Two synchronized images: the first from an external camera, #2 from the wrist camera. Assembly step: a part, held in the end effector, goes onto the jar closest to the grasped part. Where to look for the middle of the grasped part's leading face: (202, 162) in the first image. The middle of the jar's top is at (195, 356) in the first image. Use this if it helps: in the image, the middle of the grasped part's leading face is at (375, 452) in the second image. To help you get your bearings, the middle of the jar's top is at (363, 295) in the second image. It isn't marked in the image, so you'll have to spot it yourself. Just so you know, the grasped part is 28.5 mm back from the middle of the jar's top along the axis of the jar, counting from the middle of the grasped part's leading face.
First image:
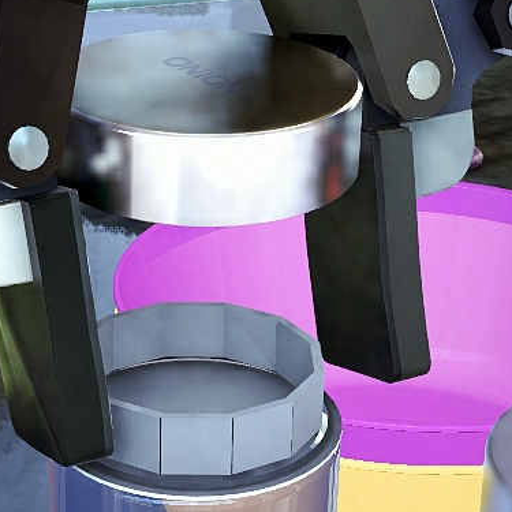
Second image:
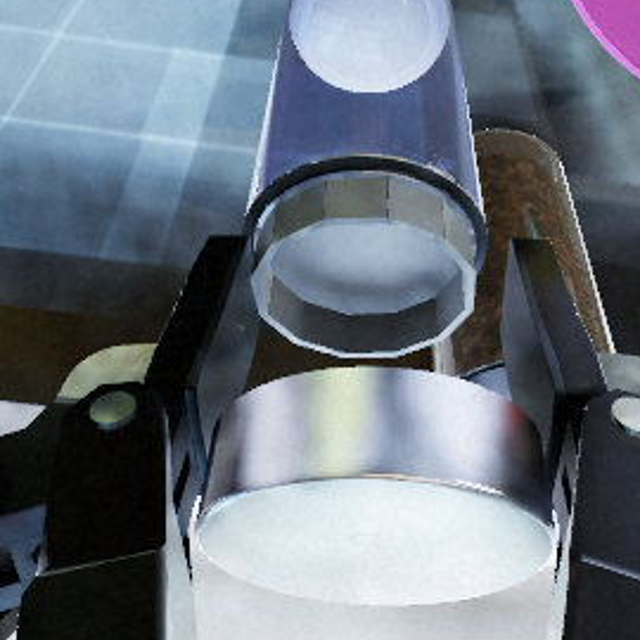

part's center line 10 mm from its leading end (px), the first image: (203, 94)
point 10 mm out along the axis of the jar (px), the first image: (196, 293)
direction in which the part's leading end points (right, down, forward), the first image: [-0.02, 0.90, 0.44]
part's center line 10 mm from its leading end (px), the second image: (374, 531)
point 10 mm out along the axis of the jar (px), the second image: (362, 346)
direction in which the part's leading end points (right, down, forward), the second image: [0.03, -0.69, 0.72]
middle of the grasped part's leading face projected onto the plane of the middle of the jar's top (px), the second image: (376, 284)
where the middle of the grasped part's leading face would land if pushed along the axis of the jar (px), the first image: (199, 345)
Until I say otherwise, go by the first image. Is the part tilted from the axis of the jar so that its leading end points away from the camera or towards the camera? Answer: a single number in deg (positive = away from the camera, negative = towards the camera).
+2
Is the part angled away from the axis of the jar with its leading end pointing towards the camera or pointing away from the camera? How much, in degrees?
away, 2 deg
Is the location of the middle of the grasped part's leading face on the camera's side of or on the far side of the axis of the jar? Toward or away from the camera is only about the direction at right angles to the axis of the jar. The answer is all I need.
far side
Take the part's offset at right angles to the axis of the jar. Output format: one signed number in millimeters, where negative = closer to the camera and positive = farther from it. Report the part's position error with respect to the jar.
4
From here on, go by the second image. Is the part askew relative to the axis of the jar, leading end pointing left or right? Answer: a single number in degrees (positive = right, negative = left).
+1
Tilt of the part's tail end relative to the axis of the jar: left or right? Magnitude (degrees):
left, 1 deg
